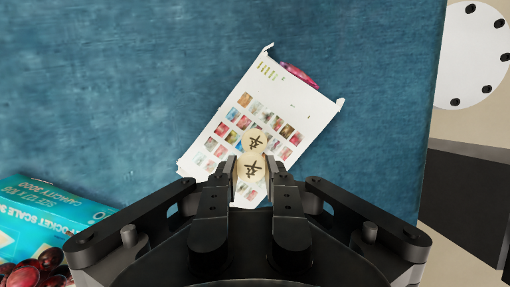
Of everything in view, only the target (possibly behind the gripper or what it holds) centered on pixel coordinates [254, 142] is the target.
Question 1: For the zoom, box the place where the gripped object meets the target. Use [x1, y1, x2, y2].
[190, 120, 290, 220]
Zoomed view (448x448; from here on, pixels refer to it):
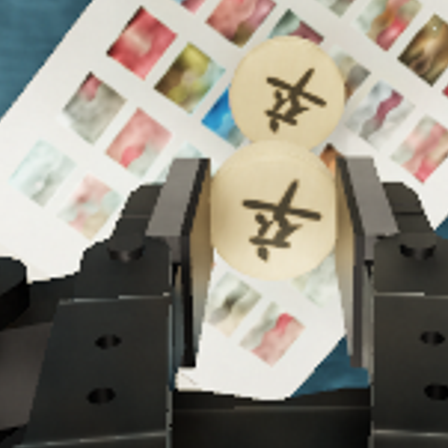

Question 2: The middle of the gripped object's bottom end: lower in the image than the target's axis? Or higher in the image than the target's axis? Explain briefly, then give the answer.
Leading end at (273, 200), target at (287, 98)
Gap along the axis ≈ 21.7 mm
Pushed straight on, it lands at (273, 173)
Its miss has a component of 75.4 px toward the bottom of the picture
Scale that way ≈ 4.51 px/mm
Offset = 75.4 / 4.51 = 16.7 mm
So: lower

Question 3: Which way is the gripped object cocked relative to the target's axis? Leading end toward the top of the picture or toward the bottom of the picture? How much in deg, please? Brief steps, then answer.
Leading end at (273, 200)
10 mm back along its center line: (273, 220)
If it were straight, that would be at (273, 215)
The difference has a component of 4.5 px toward the bottom of the picture
At about 5.28 px/mm, that's 4.5 / 5.28 = 0.9 mm
Its rear end leans asin(0.9 / 10) = 5° that way, so its leading end points toward the top of the picture
So: 5° up
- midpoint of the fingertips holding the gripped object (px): (273, 220)
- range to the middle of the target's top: 18.5 cm
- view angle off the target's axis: 9°
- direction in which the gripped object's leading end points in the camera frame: [-0.02, -0.25, 0.97]
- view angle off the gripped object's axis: 21°
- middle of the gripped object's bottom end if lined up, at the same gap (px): (289, 115)
